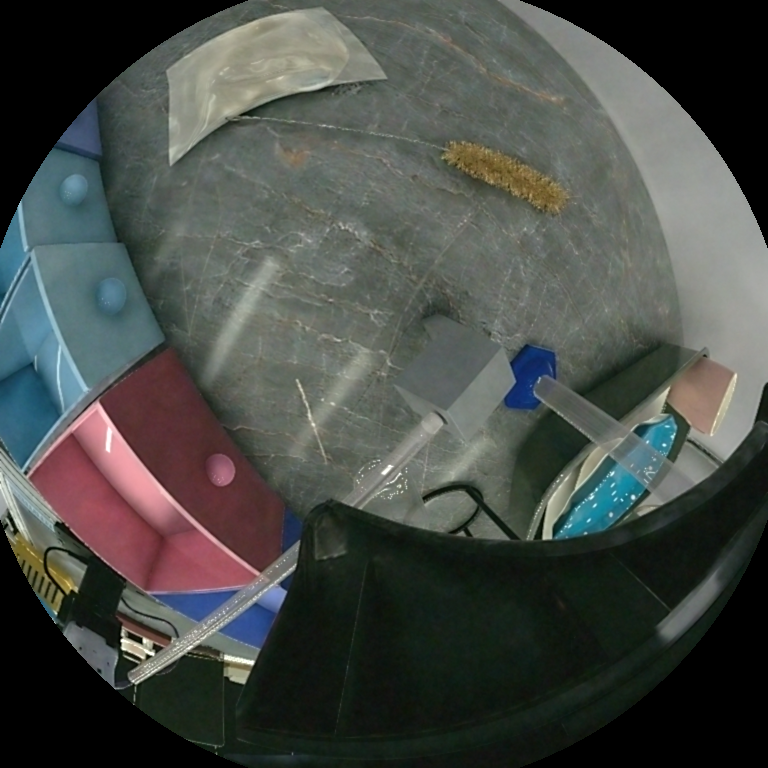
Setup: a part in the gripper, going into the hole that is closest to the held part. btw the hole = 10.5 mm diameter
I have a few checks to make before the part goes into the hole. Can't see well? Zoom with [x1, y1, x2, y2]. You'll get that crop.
[380, 380, 480, 480]
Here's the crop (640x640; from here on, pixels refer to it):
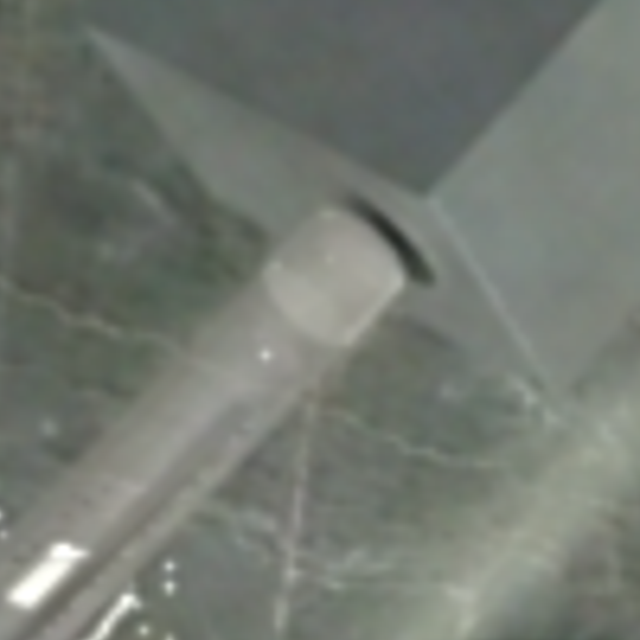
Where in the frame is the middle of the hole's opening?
(375, 230)
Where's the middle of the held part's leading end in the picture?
(358, 251)
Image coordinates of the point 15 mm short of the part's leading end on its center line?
(202, 417)
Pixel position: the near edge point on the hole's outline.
(389, 215)
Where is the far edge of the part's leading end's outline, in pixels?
(343, 268)
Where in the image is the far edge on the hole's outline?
(362, 244)
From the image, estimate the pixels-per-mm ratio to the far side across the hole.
3.7
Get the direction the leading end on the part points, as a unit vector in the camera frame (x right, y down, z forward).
[0.69, -0.62, 0.37]
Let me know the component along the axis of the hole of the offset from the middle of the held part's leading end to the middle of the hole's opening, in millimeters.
1.6
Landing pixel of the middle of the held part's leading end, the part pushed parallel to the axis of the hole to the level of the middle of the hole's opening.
(375, 233)
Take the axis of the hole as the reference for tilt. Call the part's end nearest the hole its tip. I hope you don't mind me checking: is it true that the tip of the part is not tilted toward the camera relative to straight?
Yes
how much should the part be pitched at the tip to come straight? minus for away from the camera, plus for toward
+12°
